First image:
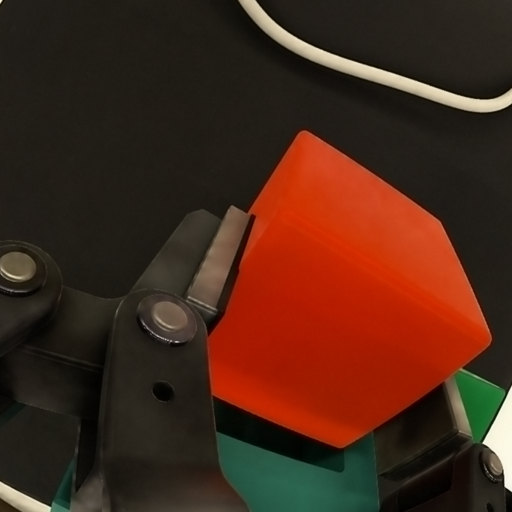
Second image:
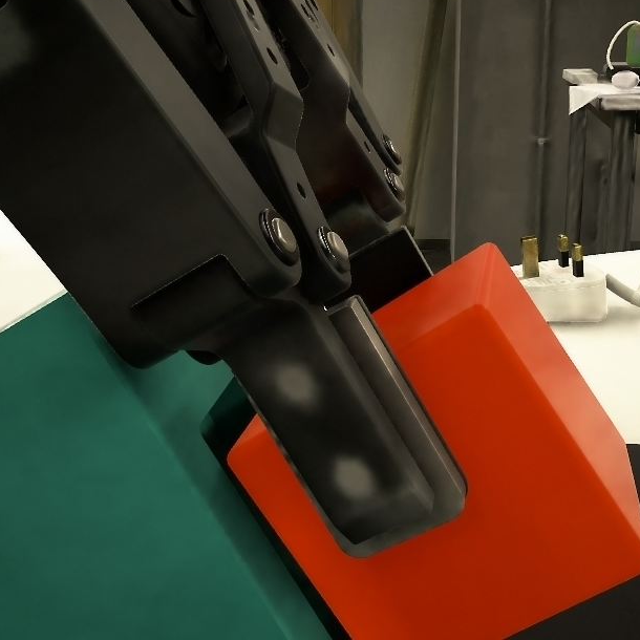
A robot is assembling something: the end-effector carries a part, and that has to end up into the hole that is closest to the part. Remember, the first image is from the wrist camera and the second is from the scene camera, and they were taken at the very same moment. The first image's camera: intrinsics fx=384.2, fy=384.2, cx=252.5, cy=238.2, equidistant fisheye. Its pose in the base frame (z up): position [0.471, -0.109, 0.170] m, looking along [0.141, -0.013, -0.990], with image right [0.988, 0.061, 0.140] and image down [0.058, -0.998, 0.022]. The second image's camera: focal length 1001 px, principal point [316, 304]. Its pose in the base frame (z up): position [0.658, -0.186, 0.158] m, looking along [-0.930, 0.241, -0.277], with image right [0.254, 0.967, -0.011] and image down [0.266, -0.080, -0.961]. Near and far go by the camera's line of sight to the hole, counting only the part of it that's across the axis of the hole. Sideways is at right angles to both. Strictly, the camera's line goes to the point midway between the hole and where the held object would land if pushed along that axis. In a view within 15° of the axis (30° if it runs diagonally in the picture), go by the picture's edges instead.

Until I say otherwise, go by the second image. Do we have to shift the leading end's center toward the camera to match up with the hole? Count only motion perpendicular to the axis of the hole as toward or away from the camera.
Yes
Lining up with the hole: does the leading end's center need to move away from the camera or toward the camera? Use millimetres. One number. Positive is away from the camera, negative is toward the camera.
-1.8
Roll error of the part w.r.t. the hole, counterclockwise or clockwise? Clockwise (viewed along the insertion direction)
Clockwise
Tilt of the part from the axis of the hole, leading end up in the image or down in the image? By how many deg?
Down, 3.4°
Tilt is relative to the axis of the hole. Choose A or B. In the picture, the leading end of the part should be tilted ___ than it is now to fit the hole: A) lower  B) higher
B
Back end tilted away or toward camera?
toward
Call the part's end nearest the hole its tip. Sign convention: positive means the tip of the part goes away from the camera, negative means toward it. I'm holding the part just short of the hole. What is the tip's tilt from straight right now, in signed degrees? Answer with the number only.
2.3
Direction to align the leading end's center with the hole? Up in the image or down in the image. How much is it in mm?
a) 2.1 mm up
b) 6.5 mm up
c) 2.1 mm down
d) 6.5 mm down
b
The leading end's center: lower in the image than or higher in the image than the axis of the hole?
Lower
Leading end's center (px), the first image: [274, 347]
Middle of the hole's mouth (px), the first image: [267, 368]
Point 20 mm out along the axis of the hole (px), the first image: [307, 321]
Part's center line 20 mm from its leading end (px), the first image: [315, 303]
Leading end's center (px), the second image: [333, 512]
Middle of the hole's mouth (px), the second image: [305, 486]
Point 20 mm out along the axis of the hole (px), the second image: [397, 442]
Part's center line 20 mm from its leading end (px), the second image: [421, 463]
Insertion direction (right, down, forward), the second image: [-0.84, 0.46, 0.28]
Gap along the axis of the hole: 2.2 mm
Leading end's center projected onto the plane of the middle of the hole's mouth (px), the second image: [323, 517]
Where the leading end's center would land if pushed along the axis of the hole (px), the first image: [270, 351]
